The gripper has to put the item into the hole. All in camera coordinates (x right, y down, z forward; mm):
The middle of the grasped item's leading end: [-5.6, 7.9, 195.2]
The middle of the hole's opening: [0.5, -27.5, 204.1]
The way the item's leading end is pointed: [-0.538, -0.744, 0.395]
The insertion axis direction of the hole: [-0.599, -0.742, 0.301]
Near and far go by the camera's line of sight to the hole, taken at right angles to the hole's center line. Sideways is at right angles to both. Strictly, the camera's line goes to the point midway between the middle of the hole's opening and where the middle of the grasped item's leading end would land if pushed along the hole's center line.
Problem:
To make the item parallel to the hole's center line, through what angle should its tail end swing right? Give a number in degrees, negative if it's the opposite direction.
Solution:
3
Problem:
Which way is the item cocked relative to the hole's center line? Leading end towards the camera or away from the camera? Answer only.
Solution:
away
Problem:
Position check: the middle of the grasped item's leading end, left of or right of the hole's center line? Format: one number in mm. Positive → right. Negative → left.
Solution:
-27
